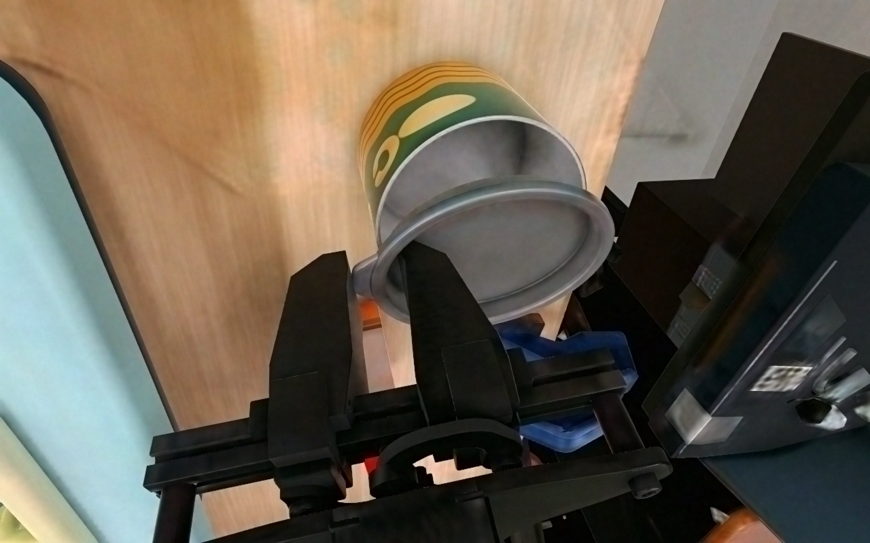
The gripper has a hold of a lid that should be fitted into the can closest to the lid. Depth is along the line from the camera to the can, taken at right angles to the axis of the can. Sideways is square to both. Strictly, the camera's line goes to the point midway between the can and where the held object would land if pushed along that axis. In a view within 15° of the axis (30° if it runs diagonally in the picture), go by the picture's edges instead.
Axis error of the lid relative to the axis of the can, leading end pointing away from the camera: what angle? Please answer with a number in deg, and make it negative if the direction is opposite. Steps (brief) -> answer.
If it were straight, the lid would be seen about 40° from end-on
It's seen about 57° from end-on
Its rear end leans 57 - 40 = 17° farther from the camera, so its leading end points closer to the camera
Answer: -17
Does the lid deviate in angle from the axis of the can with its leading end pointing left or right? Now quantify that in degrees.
right, 10 deg
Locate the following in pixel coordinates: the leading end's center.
[485, 247]
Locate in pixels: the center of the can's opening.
[484, 222]
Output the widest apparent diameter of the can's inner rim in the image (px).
212 px
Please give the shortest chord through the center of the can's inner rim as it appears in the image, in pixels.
167 px
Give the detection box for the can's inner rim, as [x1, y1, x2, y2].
[380, 120, 582, 300]
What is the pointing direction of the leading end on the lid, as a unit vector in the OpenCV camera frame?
[-0.19, -0.83, 0.52]
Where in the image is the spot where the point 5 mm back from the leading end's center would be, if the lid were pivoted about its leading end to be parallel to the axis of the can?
[490, 257]
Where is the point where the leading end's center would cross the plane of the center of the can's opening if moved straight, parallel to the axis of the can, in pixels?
[475, 228]
